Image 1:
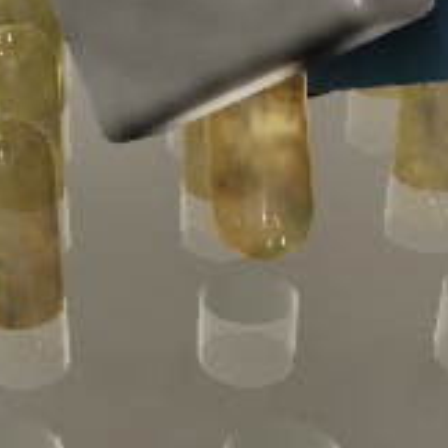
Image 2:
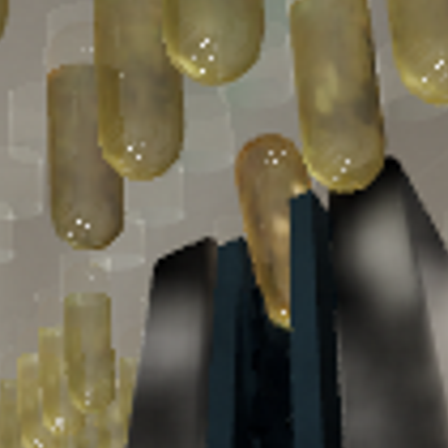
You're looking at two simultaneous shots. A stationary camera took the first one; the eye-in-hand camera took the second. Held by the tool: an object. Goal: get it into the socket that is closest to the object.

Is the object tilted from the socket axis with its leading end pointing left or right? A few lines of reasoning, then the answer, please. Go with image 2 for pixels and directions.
Leading end at (264,144)
10 mm back along its center line: (284,231)
If it were straight, that would be at (274,256)
The difference has a component of 12.1 px right
At about 12.2 px/mm, that's 12.1 / 12.2 = 1.0 mm
Its rear end leans asin(1.0 / 10) = 6° that way, so its leading end points left
Answer: Left
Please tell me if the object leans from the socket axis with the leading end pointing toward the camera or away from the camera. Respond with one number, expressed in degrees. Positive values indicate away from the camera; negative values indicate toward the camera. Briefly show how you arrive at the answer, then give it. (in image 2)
If it were straight, the object would be seen about 68° from end-on
It's seen about 45° from end-on
Its rear end leans 68 - 45 = 23° toward the camera, so its leading end points away from the camera
Answer: 23
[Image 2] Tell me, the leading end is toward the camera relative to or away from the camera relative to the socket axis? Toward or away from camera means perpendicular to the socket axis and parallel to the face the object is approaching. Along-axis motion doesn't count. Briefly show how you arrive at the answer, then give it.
Image 2: leading end at (264,144), socket at (257,94)
Image 1: leading end at (266,260), socket at (248,296)
Let g be the gap along the axis, d the offset away from image 2's camera, and s the offset to the right in image 2
s ≈ 0.2 mm
In image 2 it looks 4.3 mm out along the axis: 0.91 g + 0.41 d = 4.3
In image 1 it looks 2.4 mm out along the axis: 0.81 g - 0.51 d + 0.3 s = 2.4
Solving: g = 4.0 mm, d = 1.7 mm
Answer: Away
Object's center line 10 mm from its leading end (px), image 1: (254,107)
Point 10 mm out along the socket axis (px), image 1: (254,169)
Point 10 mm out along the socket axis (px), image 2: (267,204)
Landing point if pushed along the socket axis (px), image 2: (260,102)
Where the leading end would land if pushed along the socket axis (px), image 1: (263,309)
